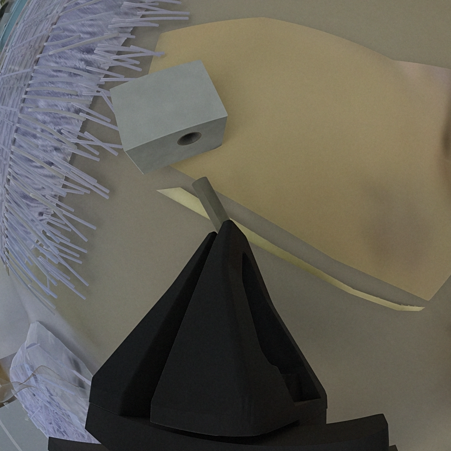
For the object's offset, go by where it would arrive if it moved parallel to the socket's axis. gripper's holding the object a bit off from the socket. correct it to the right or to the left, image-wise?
to the right
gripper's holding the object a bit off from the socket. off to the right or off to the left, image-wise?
to the left
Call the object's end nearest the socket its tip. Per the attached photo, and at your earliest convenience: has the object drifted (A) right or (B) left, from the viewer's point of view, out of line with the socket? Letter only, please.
B
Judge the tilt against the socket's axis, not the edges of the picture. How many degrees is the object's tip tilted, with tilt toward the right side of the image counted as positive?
-8°
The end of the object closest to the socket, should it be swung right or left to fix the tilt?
It should be swung right.
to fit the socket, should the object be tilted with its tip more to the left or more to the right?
right
